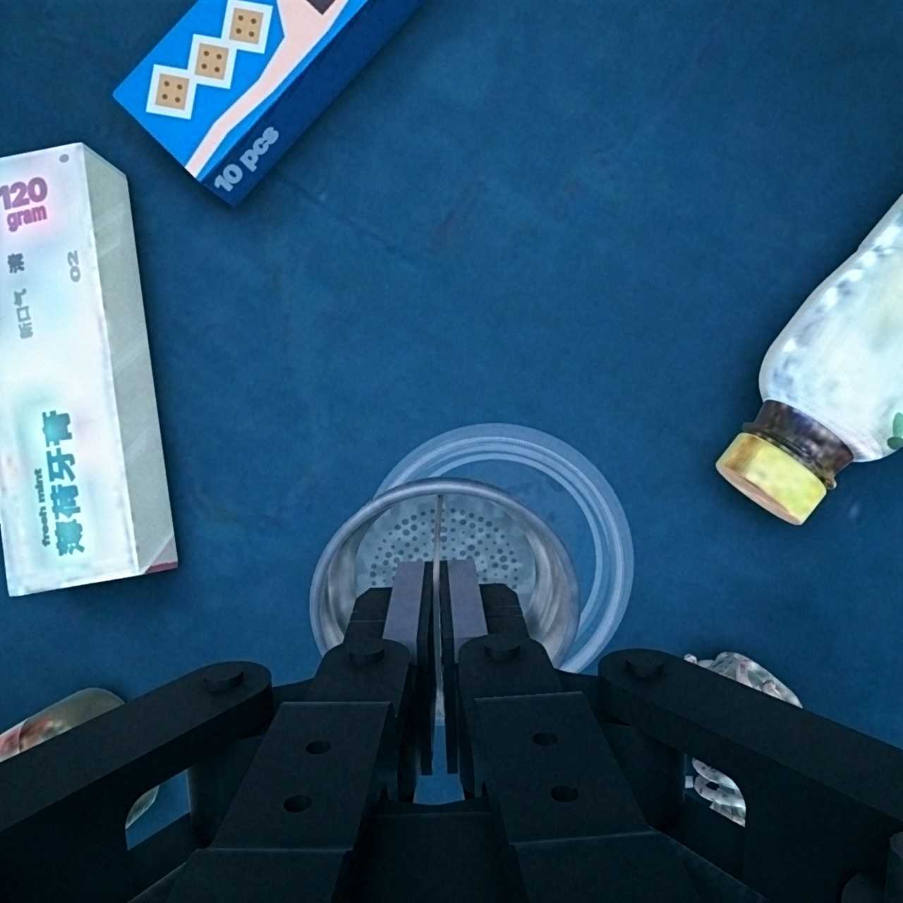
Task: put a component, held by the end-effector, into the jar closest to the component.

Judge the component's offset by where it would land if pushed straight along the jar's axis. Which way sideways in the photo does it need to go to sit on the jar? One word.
right

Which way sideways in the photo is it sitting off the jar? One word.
left

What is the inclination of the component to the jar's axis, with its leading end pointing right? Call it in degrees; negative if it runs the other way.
-6.4

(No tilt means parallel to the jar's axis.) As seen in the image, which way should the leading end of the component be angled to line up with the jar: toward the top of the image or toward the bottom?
bottom

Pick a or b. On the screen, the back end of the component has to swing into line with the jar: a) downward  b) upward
b
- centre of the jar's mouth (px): (489,569)
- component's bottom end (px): (444,576)
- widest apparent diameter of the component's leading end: 207 px
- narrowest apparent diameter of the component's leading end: 187 px
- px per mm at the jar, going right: 4.5
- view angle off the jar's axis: 7.0°
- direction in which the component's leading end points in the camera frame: [-0.02, -0.31, 0.95]
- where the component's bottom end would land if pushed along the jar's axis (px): (450,569)
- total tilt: 20.6°
